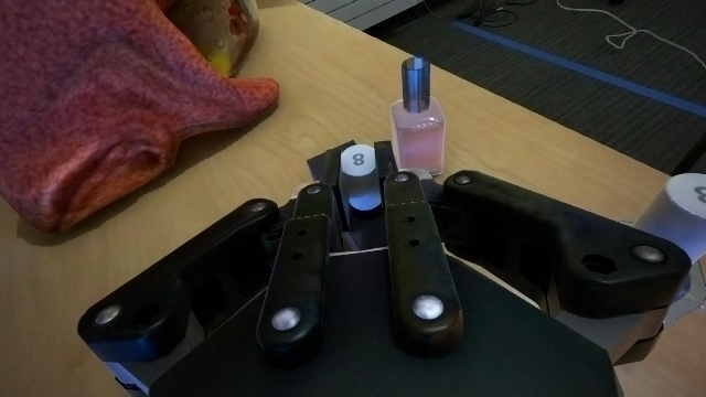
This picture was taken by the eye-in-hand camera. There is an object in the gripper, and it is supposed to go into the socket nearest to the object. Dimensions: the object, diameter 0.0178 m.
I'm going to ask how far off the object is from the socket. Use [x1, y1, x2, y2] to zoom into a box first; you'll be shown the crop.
[320, 130, 450, 260]
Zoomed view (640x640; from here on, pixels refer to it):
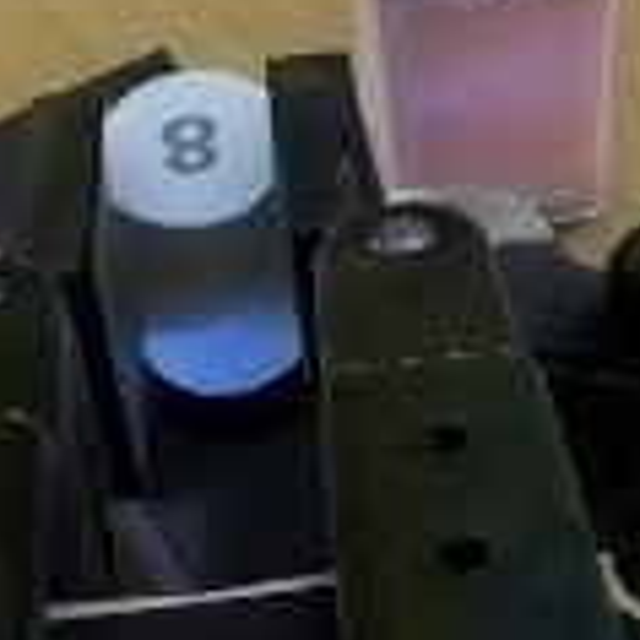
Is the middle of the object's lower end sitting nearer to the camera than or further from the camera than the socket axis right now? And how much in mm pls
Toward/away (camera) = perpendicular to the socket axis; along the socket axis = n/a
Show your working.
Leading end at (225, 317), socket at (239, 365)
Gap along the axis ≈ 3.5 mm
Pushed straight in, it lands at (229, 340)
Its miss has a component of 26.3 px further from the camera
Scale that way ≈ 7.69 px/mm
Offset = 26.3 / 7.69 = 3.4 mm
So: 3.4 mm further
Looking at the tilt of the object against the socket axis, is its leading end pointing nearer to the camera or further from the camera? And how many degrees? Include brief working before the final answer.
Leading end at (225, 317)
20 mm back along its center line: (201, 197)
If it were straight, that would be at (195, 171)
The difference has a component of 24.2 px nearer to the camera
At about 7.83 px/mm, that's 24.2 / 7.83 = 3.1 mm
Its top leans asin(3.1 / 20) = 9° that way, so its leading end points further from the camera
So: 9° further
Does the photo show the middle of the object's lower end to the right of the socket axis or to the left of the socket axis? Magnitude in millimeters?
0.4 mm left
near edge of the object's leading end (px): (240, 394)
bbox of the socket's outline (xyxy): [143, 293, 335, 442]
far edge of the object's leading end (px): (210, 244)
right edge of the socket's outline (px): (334, 346)
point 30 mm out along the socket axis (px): (194, 143)
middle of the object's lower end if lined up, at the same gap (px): (234, 342)
